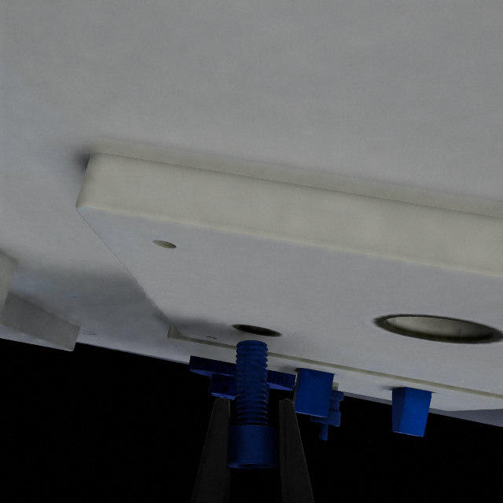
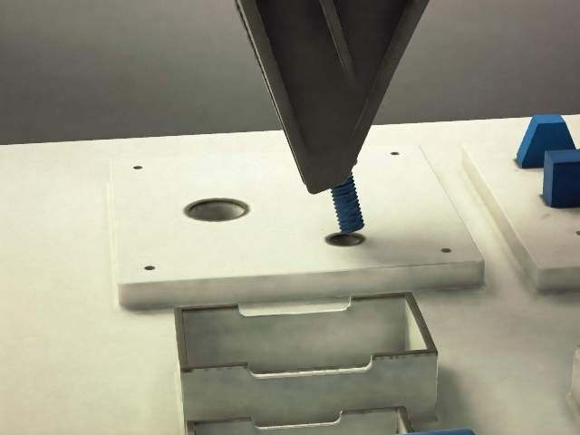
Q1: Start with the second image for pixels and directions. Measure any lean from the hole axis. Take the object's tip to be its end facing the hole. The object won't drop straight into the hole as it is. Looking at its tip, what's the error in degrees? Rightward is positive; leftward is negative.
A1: +12°
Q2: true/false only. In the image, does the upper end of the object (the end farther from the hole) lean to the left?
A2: true
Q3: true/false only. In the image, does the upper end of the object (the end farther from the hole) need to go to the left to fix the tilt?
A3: false
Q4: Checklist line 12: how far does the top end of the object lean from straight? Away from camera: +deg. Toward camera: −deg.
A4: 9°
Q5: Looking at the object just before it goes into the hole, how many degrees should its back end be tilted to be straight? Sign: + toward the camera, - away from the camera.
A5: +9°
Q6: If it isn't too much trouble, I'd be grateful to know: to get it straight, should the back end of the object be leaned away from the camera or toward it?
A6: Toward
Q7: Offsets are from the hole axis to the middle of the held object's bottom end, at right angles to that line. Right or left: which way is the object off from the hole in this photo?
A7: It's off to the right.
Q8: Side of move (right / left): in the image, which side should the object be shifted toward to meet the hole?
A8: Left
